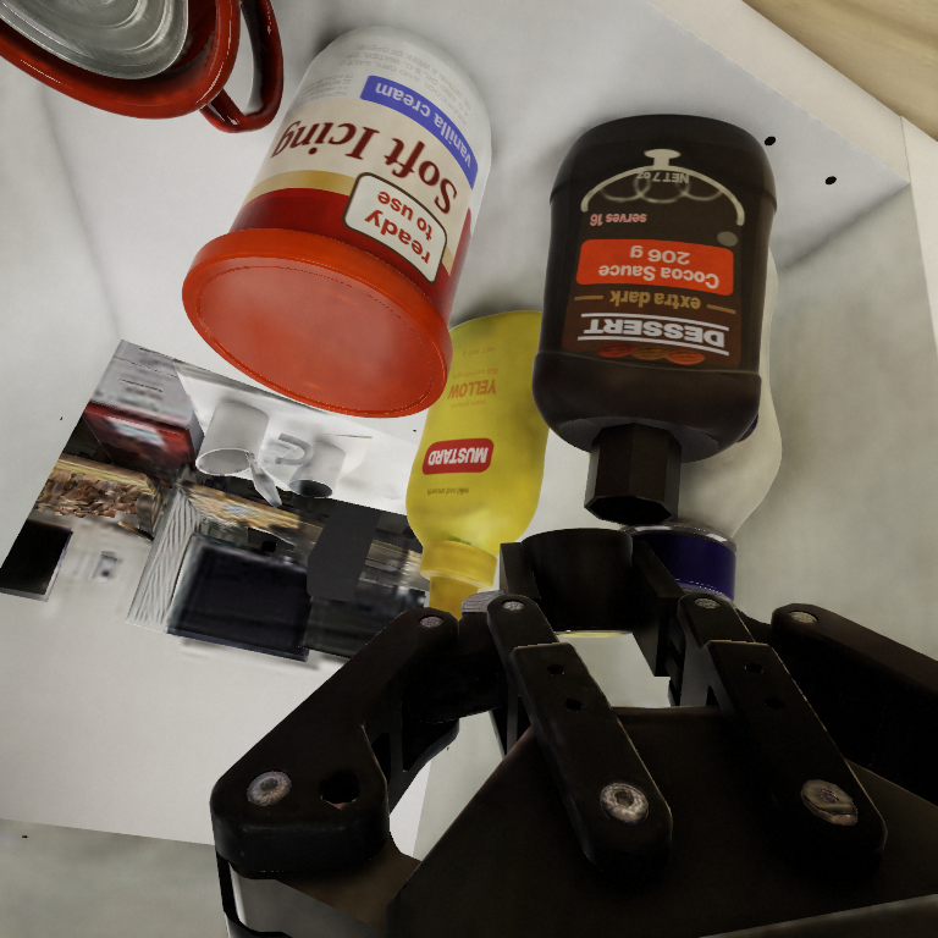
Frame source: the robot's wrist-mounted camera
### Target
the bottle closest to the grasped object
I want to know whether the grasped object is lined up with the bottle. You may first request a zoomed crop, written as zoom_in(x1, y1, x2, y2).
zoom_in(430, 340, 770, 680)
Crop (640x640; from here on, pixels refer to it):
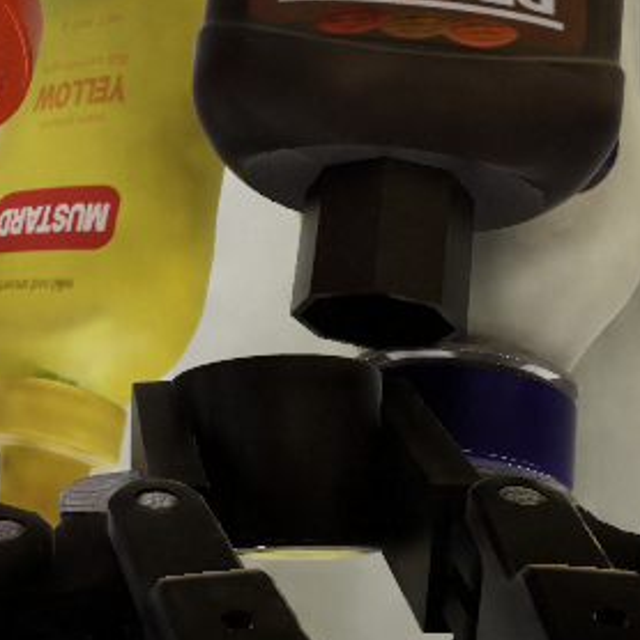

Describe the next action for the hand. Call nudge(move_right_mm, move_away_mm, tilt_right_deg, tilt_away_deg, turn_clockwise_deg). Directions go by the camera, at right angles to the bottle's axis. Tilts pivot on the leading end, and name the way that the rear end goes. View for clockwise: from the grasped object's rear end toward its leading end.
nudge(14.4, -1.0, -11, -4, 0)
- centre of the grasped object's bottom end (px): [273, 378]
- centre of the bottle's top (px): [376, 322]
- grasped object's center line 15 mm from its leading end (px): [281, 476]
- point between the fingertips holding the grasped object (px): [265, 438]
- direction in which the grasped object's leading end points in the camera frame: [-0.01, -0.94, 0.35]
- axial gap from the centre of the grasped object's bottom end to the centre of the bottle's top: 0.011 m
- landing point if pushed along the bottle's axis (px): [282, 313]
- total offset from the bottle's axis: 0.014 m
